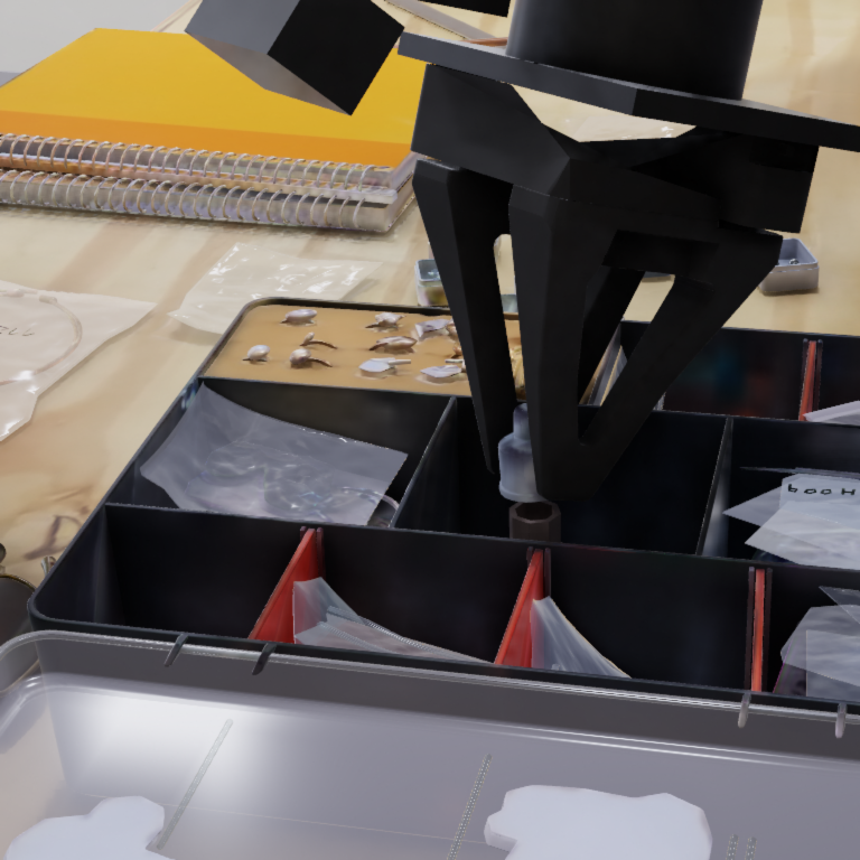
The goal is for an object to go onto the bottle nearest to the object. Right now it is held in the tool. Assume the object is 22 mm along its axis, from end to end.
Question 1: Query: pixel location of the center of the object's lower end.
(533, 488)
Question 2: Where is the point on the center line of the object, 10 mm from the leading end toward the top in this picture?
(530, 451)
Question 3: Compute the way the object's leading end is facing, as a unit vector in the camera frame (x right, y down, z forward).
[0.09, 0.92, 0.39]
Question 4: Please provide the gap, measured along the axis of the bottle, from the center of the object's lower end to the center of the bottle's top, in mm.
4.2 mm
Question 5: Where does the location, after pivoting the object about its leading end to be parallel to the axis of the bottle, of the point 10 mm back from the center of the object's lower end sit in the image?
(533, 452)
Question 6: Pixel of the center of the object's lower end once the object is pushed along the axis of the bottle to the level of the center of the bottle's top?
(533, 503)
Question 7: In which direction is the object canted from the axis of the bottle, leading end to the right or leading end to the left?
Right
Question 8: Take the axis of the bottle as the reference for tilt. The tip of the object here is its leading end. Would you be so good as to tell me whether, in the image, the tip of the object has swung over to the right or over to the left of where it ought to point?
It has swung 4° over to the right.
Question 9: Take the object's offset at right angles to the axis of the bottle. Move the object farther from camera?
No
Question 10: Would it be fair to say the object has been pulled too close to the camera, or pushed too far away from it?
pushed
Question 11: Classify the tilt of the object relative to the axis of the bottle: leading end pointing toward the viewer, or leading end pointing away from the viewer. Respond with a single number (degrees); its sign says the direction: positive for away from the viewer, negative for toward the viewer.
-4
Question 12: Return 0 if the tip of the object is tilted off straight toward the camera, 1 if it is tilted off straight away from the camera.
0
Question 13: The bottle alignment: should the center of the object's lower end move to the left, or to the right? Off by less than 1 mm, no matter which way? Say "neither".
neither
